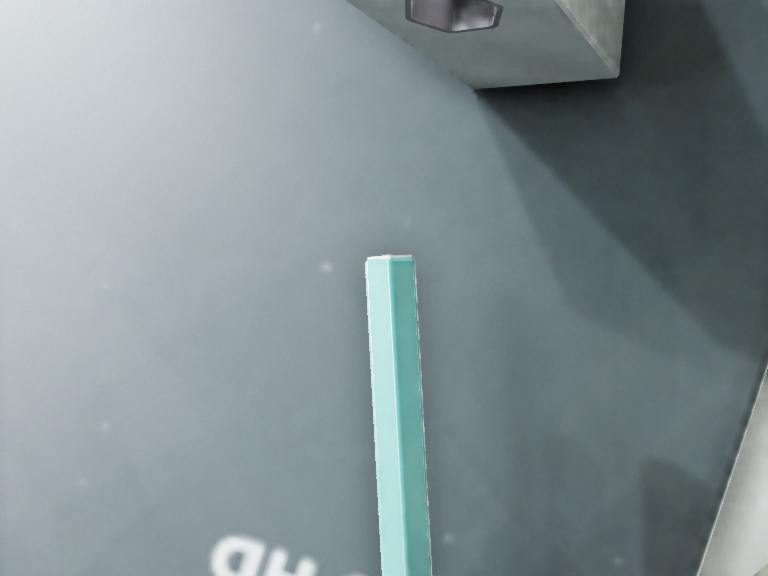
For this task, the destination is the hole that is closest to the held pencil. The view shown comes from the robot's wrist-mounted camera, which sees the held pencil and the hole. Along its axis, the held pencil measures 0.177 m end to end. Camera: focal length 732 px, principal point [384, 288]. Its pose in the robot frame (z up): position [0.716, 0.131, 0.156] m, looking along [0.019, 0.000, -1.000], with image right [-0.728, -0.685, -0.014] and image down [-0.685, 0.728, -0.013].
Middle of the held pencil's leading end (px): [389, 254]
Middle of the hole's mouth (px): [453, 13]
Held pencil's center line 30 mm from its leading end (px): [401, 473]
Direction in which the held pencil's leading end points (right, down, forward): [-0.05, -1.00, -0.01]
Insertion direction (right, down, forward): [0.09, -1.00, 0.01]
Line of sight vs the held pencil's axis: 88°
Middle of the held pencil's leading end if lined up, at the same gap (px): [432, 257]
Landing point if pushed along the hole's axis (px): [410, 16]
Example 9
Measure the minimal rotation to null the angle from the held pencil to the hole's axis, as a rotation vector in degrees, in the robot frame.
[1, 1, -8]
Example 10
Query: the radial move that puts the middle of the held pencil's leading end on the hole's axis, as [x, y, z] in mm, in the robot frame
[-4.5, -3.6, 2.2]
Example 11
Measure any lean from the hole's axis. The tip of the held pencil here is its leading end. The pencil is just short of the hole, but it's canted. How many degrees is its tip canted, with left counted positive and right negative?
+8°
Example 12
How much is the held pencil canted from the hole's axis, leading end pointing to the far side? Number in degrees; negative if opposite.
-2
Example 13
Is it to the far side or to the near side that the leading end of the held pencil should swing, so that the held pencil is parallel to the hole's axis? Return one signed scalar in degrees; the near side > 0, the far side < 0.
-2
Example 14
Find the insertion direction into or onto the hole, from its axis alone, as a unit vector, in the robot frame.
[0.62, -0.78, 0.00]
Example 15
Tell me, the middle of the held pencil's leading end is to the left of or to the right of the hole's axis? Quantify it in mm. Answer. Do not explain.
Left, 5.8 mm
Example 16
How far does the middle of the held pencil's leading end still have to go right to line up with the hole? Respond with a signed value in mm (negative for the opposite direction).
5.8
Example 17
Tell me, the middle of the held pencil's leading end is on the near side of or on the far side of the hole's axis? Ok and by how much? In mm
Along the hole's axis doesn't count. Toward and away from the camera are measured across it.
Far side, 2.1 mm
